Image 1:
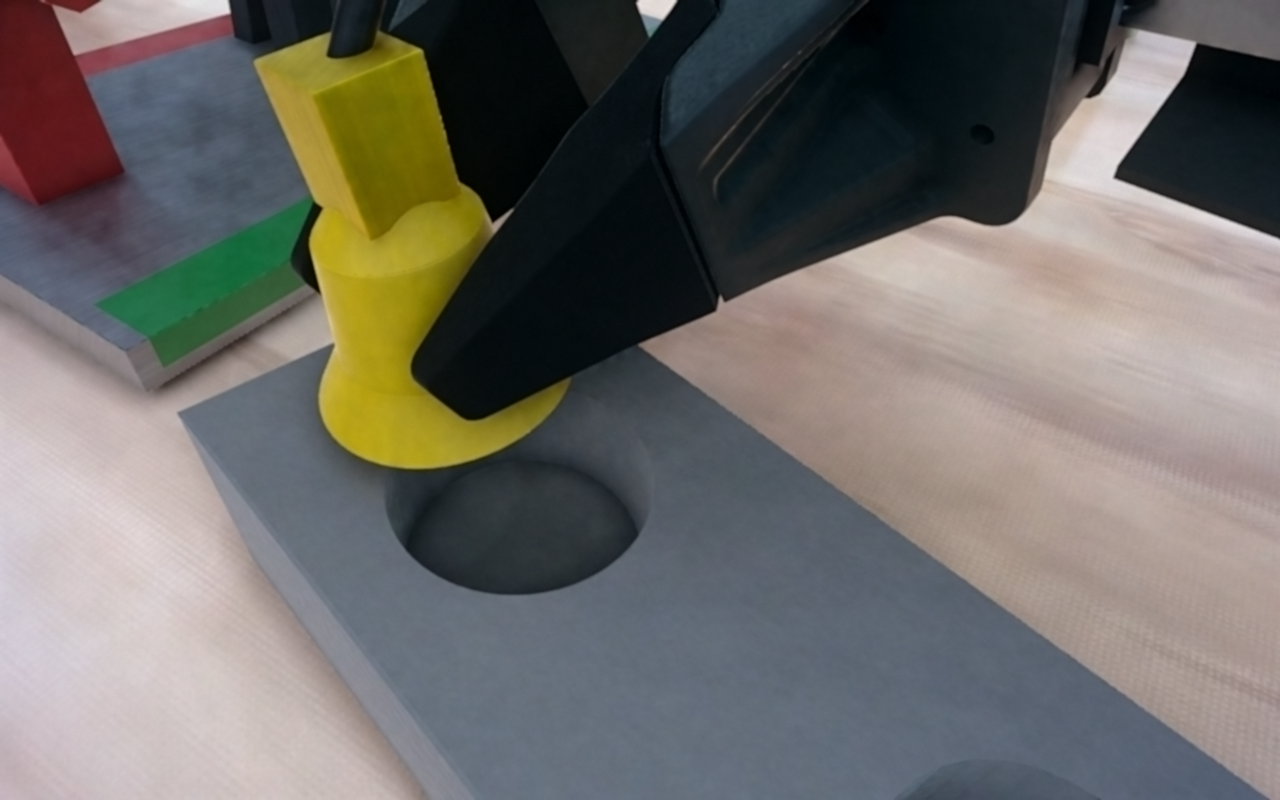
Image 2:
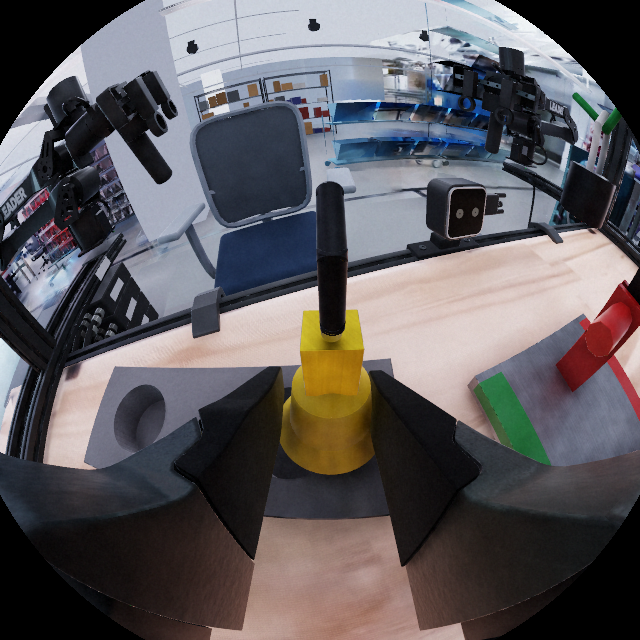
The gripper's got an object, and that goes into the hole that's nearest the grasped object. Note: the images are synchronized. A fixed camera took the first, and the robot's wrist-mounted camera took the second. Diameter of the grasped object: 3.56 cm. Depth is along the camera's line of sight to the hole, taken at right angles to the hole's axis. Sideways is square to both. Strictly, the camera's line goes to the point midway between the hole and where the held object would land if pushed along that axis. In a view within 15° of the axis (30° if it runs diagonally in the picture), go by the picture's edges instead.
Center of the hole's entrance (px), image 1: (522, 476)
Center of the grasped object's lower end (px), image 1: (449, 367)
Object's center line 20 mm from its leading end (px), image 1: (407, 250)
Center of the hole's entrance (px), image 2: (288, 430)
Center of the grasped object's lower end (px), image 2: (331, 423)
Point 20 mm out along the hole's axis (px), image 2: (274, 412)
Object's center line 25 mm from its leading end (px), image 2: (331, 380)
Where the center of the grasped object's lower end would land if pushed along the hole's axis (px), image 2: (332, 430)
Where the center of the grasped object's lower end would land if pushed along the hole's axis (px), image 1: (454, 410)
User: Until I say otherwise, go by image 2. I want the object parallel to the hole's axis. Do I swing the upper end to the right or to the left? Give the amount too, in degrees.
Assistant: 8° left
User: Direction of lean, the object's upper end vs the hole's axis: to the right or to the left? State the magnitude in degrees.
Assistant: 8° right
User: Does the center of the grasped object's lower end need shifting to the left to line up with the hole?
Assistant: Yes
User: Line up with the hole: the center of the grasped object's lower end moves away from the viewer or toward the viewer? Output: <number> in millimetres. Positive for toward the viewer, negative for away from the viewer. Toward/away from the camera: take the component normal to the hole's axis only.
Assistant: -7.8
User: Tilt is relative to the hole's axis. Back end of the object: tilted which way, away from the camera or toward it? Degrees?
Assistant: Away from the camera, 5°
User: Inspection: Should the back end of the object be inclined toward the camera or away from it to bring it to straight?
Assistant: The back end should be inclined 5° toward the camera.
